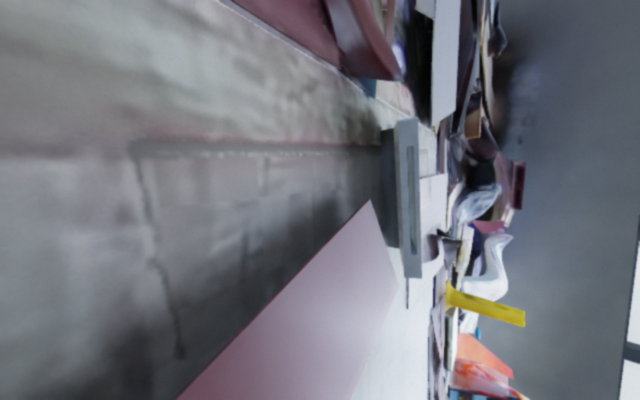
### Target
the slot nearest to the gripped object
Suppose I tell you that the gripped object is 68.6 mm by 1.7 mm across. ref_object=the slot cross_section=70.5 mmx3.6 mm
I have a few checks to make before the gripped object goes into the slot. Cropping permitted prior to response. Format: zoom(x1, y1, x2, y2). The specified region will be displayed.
zoom(220, 10, 610, 400)
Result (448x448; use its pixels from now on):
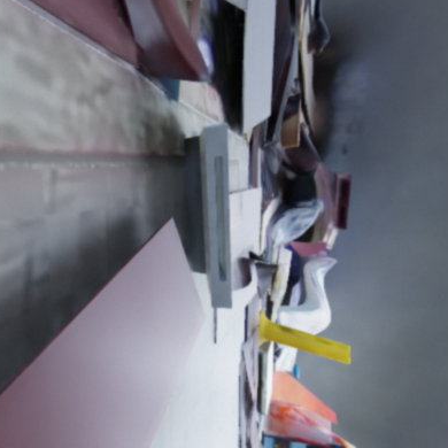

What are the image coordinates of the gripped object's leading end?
(189, 269)

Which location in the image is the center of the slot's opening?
(220, 222)

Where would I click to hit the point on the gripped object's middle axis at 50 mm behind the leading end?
(146, 339)

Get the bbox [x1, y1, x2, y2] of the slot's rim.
[214, 156, 226, 281]

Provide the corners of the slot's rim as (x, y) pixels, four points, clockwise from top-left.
(214, 157), (222, 156), (226, 281), (219, 280)

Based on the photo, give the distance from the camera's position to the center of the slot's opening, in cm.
13.9 cm

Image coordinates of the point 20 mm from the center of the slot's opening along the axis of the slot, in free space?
(226, 232)

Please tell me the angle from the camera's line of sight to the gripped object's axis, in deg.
44°

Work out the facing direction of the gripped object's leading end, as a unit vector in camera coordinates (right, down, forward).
[0.59, -0.43, 0.68]

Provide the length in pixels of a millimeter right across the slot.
2.0

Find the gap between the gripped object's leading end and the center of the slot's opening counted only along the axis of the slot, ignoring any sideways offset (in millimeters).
6.8 mm

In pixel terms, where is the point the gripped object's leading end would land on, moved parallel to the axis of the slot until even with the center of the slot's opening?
(189, 264)

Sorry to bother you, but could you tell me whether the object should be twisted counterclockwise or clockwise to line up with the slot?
Clockwise

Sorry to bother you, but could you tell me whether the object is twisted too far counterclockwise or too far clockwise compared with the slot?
Counterclockwise

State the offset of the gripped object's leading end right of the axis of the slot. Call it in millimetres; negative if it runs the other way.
-21.4

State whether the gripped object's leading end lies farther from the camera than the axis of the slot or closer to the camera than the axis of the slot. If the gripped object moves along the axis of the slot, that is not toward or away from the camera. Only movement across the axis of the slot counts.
farther

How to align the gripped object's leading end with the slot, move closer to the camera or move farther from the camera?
closer

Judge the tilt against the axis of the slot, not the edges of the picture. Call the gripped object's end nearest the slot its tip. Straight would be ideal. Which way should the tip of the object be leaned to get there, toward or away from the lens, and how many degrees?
Away from the lens, 9°
